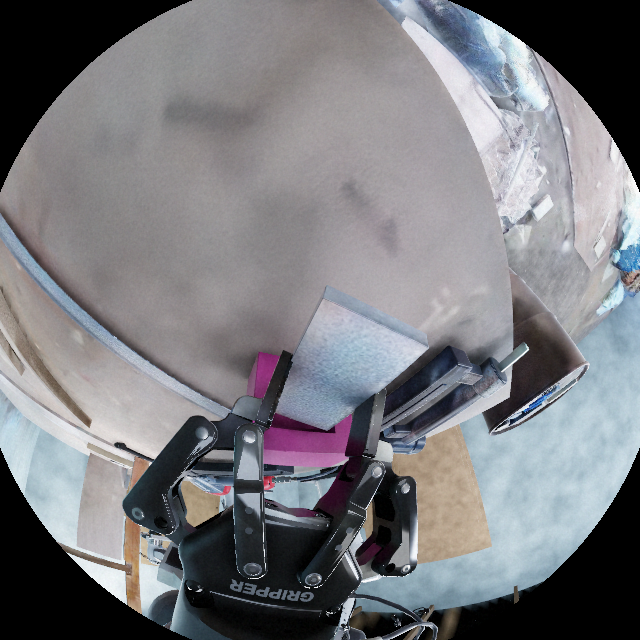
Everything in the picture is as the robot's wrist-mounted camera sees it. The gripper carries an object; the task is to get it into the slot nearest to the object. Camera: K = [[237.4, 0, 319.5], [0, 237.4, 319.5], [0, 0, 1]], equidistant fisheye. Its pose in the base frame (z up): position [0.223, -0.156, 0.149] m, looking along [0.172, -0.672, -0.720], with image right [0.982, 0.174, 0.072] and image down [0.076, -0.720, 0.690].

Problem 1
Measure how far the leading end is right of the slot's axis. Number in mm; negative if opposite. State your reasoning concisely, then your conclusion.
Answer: Leading end at (298, 416), slot at (303, 422)
Gap along the axis ≈ 6.9 mm
Pushed straight in, it lands at (295, 419)
Its miss has a component of 8.0 px left
Scale that way ≈ 1.29 px/mm
Offset = 8.0 / 1.29 = 6.2 mm
So: -6.2

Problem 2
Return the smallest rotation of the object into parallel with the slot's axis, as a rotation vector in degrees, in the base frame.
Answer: [-4, 1, -3]

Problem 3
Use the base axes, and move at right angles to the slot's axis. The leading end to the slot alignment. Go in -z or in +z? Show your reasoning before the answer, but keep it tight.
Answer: Move right ≈ 6.2 mm, along [0.97, -0.25, 0.08]
Move down in the image ≈ 1.2 mm, along [-0.08, 0.02, 1.00]
z: 6.2 × 0.08 + 1.2 × 1.0 = 1.7 mm
So: +z

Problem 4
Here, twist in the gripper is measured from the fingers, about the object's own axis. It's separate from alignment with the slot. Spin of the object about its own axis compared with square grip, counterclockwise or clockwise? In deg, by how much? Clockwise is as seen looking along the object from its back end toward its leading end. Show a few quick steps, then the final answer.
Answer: Across its leading end, its midline runs from (268, 404) to (328, 425)
Square in the fingers, that would run from (267, 405) to (328, 425)
So it's rolled about 0°
So: 0°

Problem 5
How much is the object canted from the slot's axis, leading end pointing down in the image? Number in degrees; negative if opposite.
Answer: -4

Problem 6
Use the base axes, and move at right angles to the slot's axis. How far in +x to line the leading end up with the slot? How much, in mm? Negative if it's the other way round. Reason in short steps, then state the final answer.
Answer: Move right ≈ 6.2 mm, along [0.97, -0.25, 0.08]
Move down in the image ≈ 1.2 mm, along [-0.08, 0.02, 1.00]
x: 6.2 × 0.97 + 1.2 × -0.08 = 5.9 mm
So: 5.9

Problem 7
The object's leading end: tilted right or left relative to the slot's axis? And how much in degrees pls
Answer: Right, 3°

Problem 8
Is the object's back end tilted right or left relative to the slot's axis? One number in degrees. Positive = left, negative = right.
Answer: 3

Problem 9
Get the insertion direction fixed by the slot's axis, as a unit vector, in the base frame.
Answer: [-0.25, -0.97, 0.00]

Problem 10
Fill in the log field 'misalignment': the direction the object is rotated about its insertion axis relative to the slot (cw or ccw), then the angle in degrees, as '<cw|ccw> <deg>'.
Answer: cw 14

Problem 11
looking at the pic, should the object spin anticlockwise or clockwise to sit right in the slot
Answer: anticlockwise

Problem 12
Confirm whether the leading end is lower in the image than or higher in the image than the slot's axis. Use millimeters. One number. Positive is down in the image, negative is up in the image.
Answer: -1.2
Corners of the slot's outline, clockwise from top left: (269, 409), (333, 417), (335, 433), (268, 426)
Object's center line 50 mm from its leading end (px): (325, 386)
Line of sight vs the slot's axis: 30°
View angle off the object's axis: 26°
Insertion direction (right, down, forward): [-0.41, 0.68, 0.61]
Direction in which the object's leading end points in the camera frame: [-0.36, 0.64, 0.67]
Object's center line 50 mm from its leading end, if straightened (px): (329, 382)
